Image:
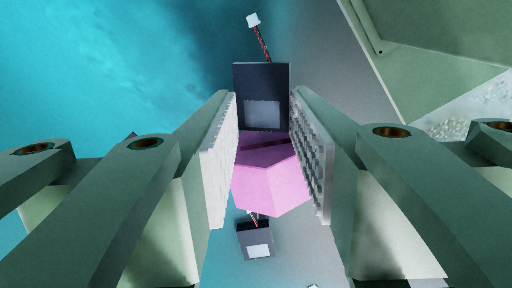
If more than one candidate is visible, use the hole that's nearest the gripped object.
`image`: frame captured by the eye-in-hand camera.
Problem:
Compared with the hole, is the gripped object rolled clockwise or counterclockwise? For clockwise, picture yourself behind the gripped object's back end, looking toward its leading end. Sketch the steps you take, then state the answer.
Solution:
Across its leading end, its midline runs from (238, 128) to (289, 131)
Matched to the hole, that would run from (237, 130) to (289, 128)
So it's rolled about 14° clockwise
So: clockwise

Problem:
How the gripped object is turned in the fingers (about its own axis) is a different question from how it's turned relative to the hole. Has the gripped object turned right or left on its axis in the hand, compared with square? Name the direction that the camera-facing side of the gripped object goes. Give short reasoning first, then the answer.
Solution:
Across its leading end, its midline runs from (238, 128) to (289, 131)
Square in the fingers, that would run from (237, 130) to (289, 128)
So it's rolled about 15° left
So: left

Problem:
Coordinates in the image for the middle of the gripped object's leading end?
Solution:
(263, 129)

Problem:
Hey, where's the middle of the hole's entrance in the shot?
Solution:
(265, 144)

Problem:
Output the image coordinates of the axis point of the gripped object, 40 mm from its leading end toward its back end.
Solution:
(259, 38)

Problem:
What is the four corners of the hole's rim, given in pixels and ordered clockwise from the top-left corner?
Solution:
(239, 146), (291, 137), (292, 142), (238, 151)

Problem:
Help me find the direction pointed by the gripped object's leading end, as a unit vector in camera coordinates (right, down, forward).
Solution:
[0.05, 0.90, 0.43]

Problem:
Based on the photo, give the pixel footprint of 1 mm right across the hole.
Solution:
2.1

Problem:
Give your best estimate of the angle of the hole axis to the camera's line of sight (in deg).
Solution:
64°

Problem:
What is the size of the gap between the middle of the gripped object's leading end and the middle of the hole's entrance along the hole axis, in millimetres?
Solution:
7.7 mm

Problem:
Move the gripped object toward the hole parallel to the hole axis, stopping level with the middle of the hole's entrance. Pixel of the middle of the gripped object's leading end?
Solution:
(266, 144)
